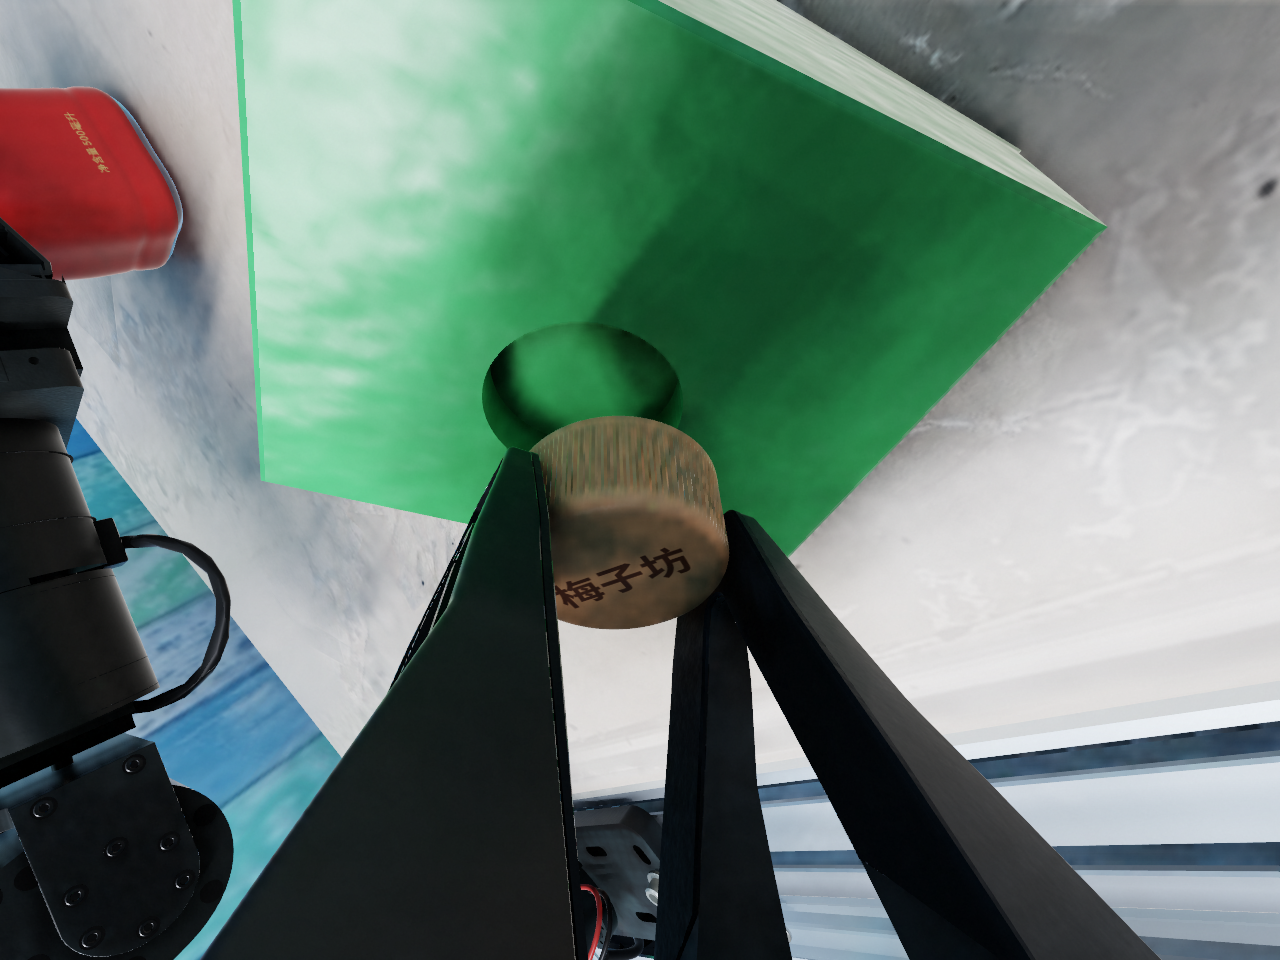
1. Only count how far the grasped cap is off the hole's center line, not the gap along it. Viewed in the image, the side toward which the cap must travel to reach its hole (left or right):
Left
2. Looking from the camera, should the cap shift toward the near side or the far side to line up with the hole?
Near side
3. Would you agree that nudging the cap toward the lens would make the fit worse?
No
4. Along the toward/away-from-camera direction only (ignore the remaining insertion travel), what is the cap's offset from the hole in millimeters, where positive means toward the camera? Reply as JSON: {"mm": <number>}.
{"mm": -3.2}
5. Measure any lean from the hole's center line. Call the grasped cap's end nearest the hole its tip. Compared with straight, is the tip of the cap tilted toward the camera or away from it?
The tip is tilted 2° away from the camera.
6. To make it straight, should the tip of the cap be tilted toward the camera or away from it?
The tip should be tilted 2° toward the camera.
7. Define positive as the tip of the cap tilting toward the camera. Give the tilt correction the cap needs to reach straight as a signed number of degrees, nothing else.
2
